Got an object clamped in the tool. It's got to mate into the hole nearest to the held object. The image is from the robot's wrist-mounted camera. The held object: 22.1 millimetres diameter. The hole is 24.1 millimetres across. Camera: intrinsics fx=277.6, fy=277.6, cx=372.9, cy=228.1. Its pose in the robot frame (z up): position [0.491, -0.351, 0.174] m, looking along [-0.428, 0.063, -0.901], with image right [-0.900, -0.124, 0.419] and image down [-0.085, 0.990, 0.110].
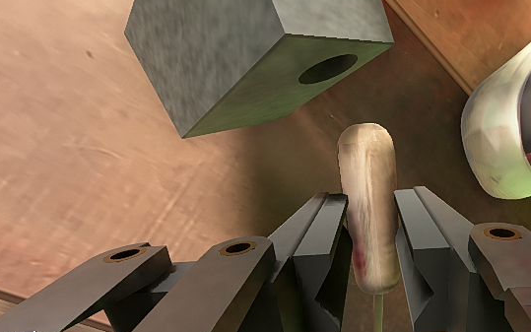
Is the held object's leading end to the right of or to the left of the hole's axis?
right

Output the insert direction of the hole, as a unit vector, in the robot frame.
[0.51, -0.86, 0.00]

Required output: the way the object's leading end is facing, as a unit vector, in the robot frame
[0.30, -0.94, 0.15]

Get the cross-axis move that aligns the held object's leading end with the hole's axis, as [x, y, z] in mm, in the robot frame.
[0.6, 0.4, -10.8]

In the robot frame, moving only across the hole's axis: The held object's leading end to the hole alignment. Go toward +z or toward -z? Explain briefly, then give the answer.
Move to the right ≈ -5.2 mm, along [-0.78, -0.46, 0.42]
Move further from the camera ≈ 9.5 mm, along [-0.36, -0.21, -0.91]
z: -5.2 × 0.42 + 9.5 × -0.91 = -10.8 mm
Final answer: -z

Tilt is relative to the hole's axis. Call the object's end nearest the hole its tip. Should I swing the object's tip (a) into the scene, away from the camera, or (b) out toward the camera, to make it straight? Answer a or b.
a

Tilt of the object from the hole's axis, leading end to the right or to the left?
right

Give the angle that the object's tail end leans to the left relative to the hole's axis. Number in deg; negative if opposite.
15

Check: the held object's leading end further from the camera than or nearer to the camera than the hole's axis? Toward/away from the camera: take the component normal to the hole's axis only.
nearer

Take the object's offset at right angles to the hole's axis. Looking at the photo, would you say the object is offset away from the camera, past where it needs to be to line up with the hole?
No

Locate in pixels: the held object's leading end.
(362, 124)

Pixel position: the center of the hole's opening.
(328, 70)

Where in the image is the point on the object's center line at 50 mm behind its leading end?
(375, 248)

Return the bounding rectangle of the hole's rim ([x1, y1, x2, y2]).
[298, 54, 357, 84]

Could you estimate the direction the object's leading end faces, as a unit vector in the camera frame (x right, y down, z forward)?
[-0.09, -0.94, -0.33]

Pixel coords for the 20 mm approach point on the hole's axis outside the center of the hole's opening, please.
(348, 122)

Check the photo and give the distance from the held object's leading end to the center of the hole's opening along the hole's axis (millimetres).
23.2 mm

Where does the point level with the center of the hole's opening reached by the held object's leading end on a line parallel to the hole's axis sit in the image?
(338, 57)
